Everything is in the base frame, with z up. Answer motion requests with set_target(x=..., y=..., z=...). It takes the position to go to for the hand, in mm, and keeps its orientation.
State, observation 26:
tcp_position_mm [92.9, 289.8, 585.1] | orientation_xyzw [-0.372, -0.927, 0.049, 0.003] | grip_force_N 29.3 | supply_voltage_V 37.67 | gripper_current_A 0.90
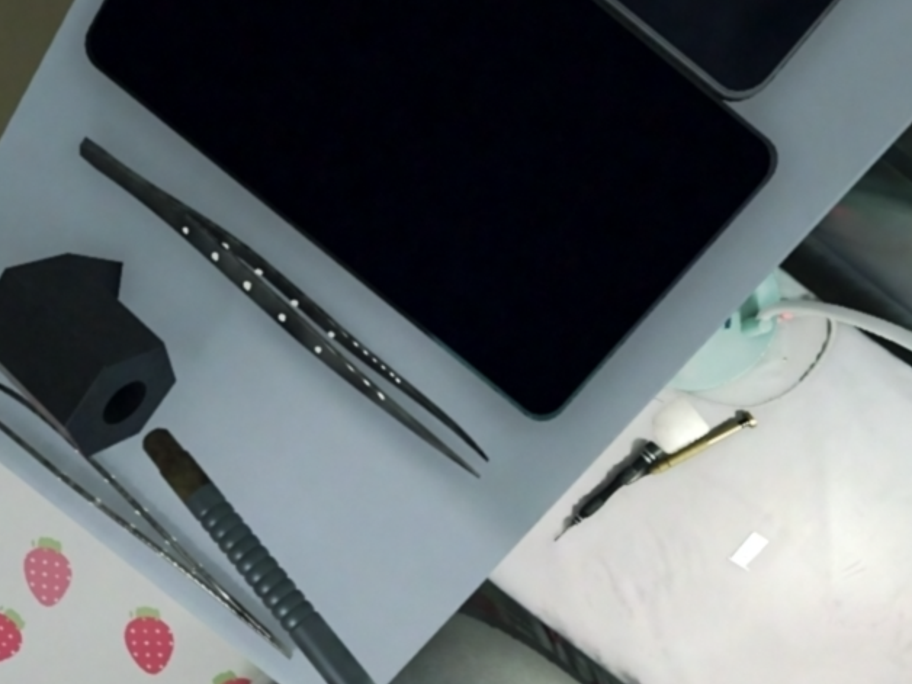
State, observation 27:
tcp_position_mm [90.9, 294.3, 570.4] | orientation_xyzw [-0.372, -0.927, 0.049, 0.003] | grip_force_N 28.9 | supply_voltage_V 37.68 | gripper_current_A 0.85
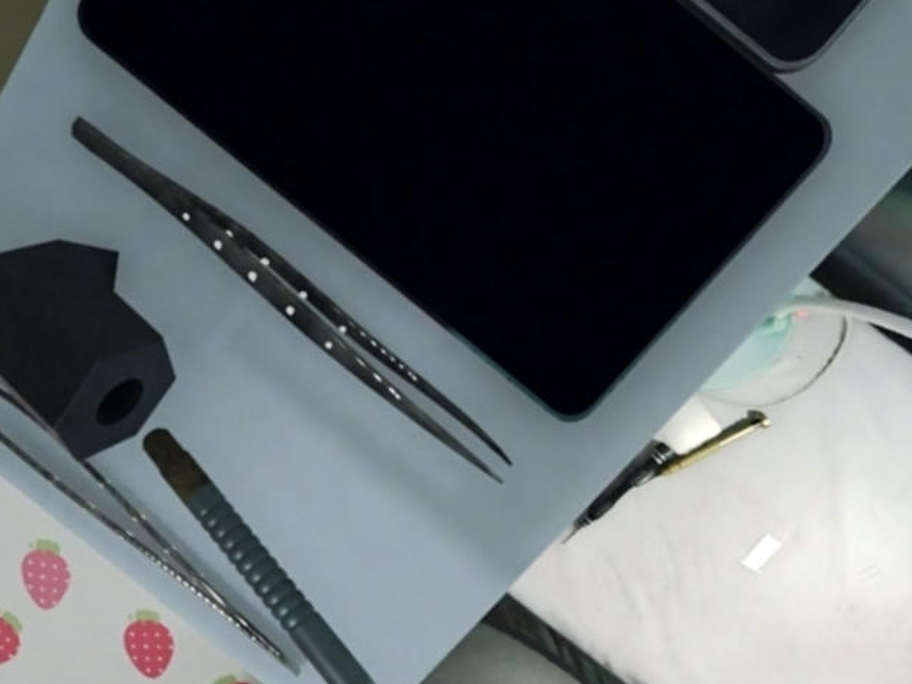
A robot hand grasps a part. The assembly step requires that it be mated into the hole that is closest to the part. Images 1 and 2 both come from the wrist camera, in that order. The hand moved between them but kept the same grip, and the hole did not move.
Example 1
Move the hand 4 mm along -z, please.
set_target(x=90.9, y=294.3, z=566.4)
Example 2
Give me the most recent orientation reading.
[-0.372, -0.927, 0.049, 0.003]
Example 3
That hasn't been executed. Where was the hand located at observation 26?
[92.9, 289.8, 585.1]
